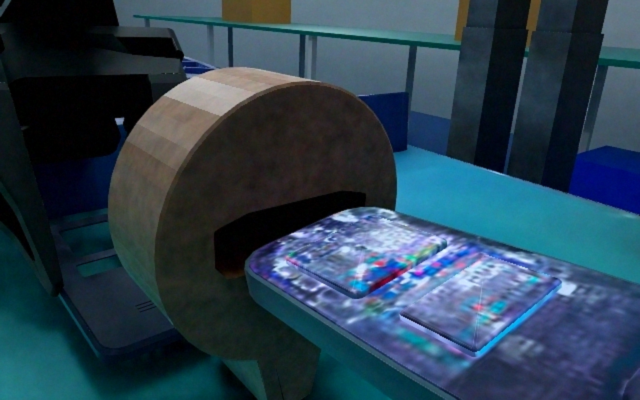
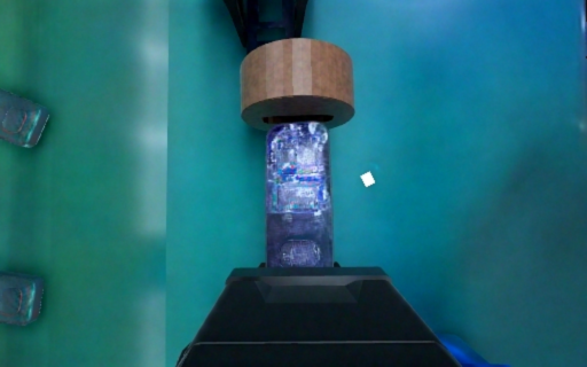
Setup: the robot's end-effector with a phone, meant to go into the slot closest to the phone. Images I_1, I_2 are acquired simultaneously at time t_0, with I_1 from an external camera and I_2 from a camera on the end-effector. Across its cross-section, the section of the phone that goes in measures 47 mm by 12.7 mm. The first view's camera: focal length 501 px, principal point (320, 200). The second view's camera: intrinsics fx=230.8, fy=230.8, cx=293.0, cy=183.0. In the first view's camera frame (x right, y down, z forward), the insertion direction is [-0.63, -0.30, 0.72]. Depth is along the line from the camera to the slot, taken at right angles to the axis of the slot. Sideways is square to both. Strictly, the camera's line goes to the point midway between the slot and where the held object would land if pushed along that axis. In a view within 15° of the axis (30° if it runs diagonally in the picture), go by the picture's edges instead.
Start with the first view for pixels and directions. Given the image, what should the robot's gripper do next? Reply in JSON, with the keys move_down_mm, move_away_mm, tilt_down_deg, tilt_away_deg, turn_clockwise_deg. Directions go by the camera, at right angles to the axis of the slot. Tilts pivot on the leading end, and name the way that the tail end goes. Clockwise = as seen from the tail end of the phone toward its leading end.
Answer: {"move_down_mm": -2.0, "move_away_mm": -1.2, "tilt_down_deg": 4, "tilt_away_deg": 4, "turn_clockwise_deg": 8}
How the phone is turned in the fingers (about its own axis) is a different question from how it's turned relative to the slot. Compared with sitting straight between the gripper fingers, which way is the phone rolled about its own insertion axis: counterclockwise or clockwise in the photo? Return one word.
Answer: counterclockwise
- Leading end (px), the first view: (303, 241)
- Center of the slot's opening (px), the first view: (297, 230)
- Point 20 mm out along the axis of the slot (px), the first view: (345, 257)
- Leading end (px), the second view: (297, 124)
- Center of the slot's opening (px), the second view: (297, 119)
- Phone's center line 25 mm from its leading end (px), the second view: (297, 156)
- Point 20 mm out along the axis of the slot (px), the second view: (298, 146)
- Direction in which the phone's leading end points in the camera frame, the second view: [-0.01, -0.99, 0.14]
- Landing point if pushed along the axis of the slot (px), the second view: (297, 120)
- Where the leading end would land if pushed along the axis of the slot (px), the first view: (296, 238)
